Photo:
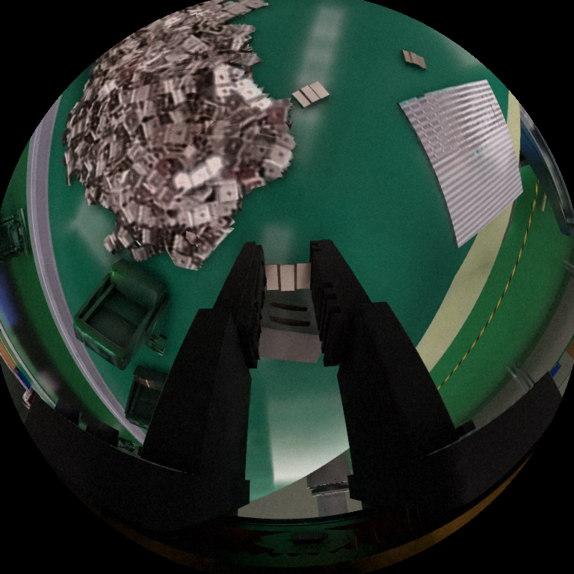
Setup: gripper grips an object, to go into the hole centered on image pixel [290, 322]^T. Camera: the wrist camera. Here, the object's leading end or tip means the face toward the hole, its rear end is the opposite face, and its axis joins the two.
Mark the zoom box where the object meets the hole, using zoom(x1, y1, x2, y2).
zoom(210, 250, 350, 390)
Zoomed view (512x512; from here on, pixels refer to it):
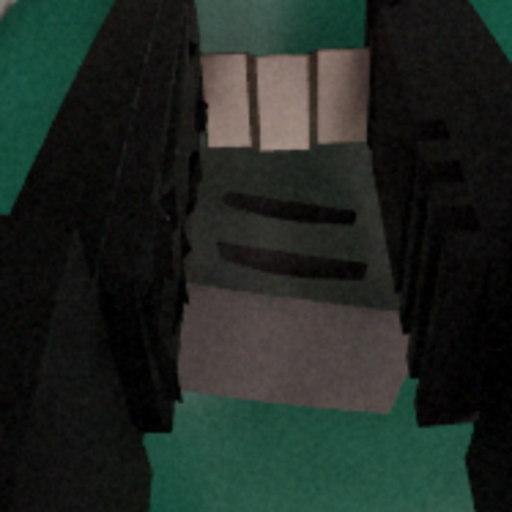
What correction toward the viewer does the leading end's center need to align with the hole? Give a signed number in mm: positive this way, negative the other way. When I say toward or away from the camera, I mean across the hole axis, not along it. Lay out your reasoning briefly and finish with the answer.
Leading end at (292, 141), hole at (294, 264)
Gap along the axis ≈ 19.5 mm
Pushed straight in, it lands at (255, 292)
Its miss has a component of 36.4 px toward the viewer
Scale that way ≈ 5.26 px/mm
Offset = 36.4 / 5.26 = 6.9 mm
Answer: -6.9
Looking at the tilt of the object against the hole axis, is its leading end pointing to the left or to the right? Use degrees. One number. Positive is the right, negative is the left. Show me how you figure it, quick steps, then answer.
Leading end at (292, 141)
10 mm back along its center line: (289, 50)
If it were straight, that would be at (314, 47)
The difference has a component of 23.1 px to the left
At about 10.94 px/mm, that's 23.1 / 10.94 = 2.1 mm
Its rear end leans asin(2.1 / 10) = 12° that way, so its leading end points to the right
Answer: 12
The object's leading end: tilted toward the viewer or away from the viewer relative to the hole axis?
away
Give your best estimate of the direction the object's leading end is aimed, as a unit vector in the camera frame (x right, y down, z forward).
[0.03, 0.83, 0.55]
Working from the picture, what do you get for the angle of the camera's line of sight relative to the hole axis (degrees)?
54
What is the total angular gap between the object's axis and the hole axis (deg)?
15
